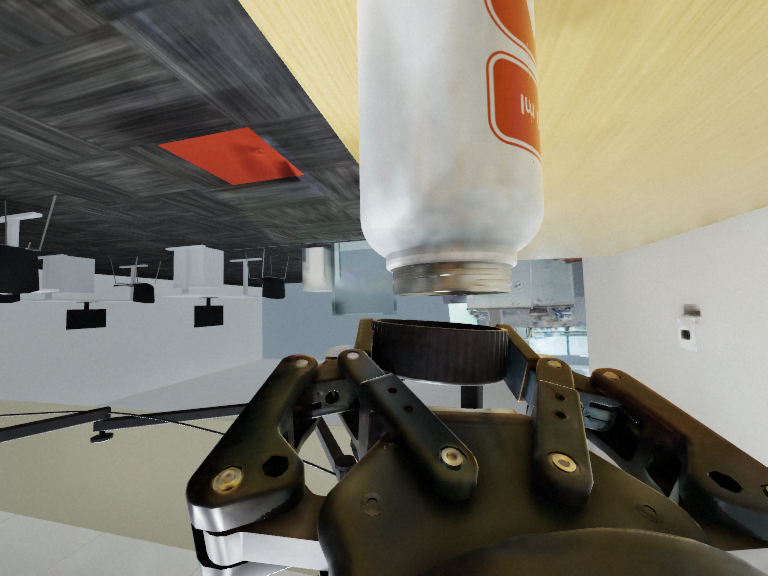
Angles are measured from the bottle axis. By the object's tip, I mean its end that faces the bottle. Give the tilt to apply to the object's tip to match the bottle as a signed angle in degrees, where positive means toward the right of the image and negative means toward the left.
-4°

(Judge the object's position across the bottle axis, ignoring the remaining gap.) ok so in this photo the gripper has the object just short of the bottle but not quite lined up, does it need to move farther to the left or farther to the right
farther to the right

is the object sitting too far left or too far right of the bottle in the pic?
too far left

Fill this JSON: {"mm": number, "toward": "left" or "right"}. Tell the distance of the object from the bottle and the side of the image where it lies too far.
{"mm": 6.8, "toward": "left"}
